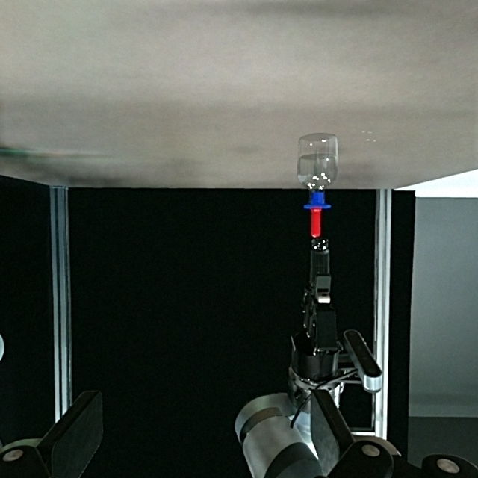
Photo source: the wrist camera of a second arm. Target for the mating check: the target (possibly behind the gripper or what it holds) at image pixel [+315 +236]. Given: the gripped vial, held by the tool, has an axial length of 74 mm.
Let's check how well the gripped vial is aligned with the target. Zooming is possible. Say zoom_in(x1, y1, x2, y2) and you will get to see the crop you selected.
zoom_in(260, 190, 360, 290)
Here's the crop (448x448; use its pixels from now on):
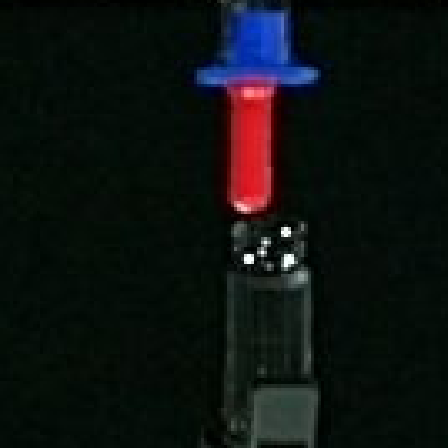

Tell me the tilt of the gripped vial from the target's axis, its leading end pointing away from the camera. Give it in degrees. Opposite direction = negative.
-17

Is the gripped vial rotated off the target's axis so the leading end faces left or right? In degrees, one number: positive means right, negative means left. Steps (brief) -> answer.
Leading end at (268, 225)
50 mm back along its center line: (269, 364)
If it were straight, that would be at (266, 376)
The difference has a component of 2.7 px right
At about 3.07 px/mm, that's 2.7 / 3.07 = 0.9 mm
Its rear end leans asin(0.9 / 50) = 1° that way, so its leading end points left
Answer: -1
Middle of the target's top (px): (249, 210)
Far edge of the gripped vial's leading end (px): (268, 214)
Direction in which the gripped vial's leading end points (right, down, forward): [-0.08, -0.95, -0.31]
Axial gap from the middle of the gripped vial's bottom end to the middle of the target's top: 4.7 mm
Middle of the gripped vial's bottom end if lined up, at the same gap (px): (249, 224)
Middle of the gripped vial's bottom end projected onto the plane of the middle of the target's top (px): (268, 210)
